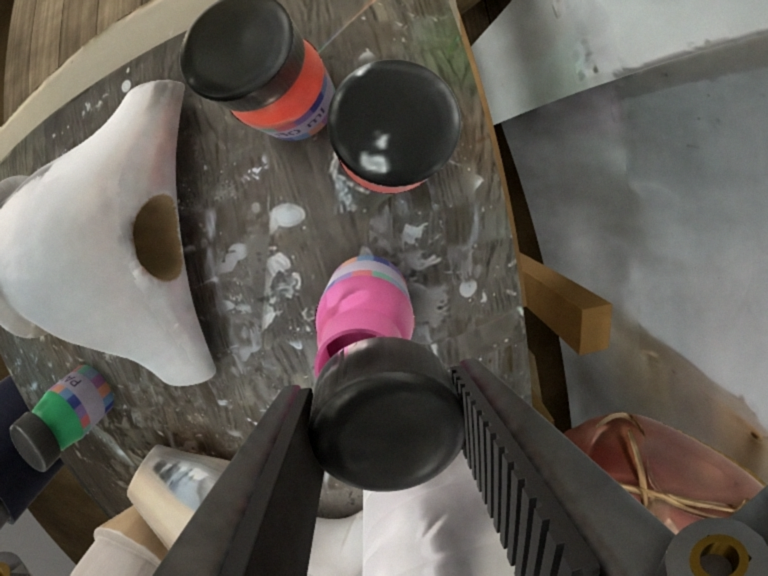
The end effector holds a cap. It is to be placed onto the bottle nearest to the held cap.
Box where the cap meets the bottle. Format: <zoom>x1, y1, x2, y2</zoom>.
<zoom>310, 270, 530, 490</zoom>
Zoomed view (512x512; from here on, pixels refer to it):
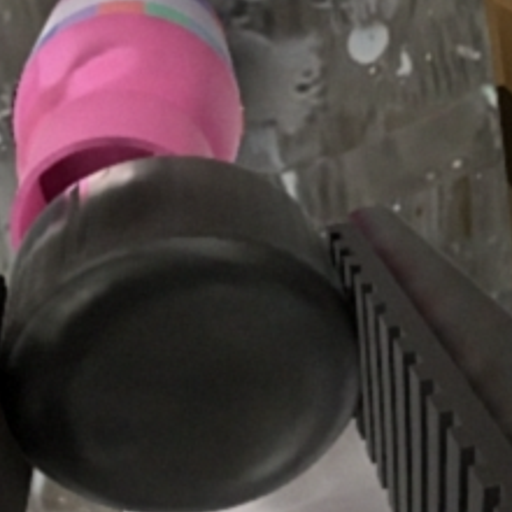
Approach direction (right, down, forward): [-0.01, -0.28, 0.96]
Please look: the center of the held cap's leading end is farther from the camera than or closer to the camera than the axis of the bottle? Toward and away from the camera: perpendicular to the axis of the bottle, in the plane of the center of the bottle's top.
Closer
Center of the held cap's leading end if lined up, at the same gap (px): [108, 315]
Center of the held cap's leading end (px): [171, 299]
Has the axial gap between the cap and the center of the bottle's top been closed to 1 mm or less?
No
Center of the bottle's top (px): [116, 234]
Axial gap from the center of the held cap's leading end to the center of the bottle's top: 18.5 mm
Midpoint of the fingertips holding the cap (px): [177, 335]
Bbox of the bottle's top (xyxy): [11, 137, 222, 320]
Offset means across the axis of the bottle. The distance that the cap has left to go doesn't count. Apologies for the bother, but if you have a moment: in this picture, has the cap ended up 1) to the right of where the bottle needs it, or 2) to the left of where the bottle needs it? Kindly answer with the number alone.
1
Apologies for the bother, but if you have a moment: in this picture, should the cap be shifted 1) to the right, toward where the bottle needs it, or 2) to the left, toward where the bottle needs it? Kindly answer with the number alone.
2
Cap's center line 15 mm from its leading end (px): [181, 386]
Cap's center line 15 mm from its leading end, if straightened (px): [173, 386]
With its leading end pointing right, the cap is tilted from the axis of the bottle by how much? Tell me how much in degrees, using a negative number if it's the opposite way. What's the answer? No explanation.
-3
